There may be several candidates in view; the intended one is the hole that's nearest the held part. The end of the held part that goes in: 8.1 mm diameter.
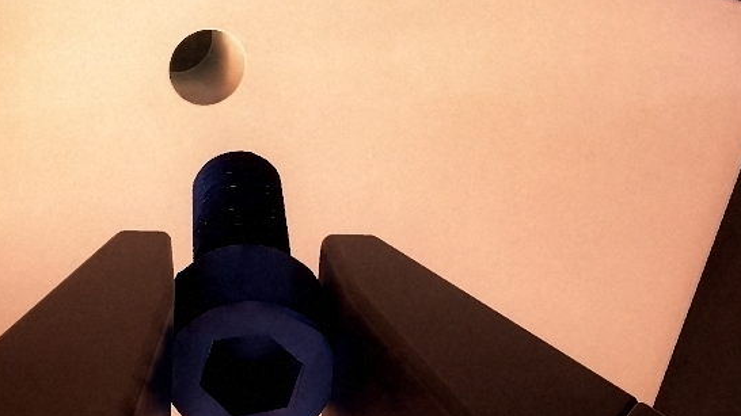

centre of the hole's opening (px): (207, 67)
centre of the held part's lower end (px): (236, 187)
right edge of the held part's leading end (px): (282, 189)
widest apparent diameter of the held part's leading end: 90 px
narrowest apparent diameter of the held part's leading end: 79 px
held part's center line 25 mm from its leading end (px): (248, 348)
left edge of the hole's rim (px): (169, 70)
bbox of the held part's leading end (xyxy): [191, 147, 281, 226]
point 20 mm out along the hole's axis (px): (260, 119)
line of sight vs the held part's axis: 28.3 degrees
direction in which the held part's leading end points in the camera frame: [0.03, -0.38, 0.92]
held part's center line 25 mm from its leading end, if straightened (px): (334, 305)
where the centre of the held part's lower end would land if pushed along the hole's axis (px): (144, 77)
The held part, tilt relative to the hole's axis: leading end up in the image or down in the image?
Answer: up
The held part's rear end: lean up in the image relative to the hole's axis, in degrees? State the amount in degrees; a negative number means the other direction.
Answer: -7.5
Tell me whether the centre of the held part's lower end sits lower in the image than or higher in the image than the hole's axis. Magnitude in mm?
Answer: lower, 1 mm
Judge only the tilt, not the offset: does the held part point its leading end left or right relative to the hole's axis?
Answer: right
